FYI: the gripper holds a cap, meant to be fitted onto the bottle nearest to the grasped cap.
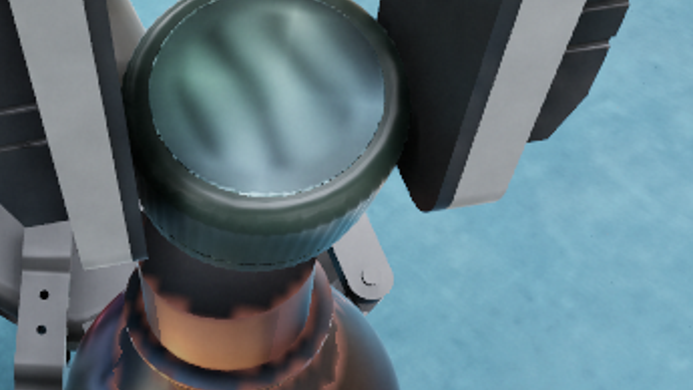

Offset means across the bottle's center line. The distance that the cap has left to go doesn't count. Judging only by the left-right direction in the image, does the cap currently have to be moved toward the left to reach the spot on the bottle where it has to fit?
Yes
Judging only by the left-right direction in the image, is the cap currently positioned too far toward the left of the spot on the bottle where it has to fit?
No
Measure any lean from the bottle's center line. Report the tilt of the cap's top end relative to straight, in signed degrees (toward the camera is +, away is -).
+18°
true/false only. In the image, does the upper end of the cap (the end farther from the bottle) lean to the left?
false
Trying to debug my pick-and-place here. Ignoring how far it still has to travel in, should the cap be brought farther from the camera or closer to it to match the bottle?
Farther
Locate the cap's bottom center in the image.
(250, 158)
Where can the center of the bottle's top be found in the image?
(225, 243)
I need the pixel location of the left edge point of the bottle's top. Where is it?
(135, 244)
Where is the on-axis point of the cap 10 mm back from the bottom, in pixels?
(259, 117)
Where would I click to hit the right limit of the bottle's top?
(318, 242)
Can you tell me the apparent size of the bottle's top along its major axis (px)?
182
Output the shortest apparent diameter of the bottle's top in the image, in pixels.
141
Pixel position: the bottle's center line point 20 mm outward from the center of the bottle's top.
(223, 140)
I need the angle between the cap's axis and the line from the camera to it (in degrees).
26
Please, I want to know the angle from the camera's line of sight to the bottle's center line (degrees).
38
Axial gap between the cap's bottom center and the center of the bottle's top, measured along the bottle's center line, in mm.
19.1 mm
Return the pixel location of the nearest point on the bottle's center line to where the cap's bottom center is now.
(223, 145)
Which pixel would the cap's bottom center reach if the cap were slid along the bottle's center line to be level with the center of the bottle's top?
(248, 256)
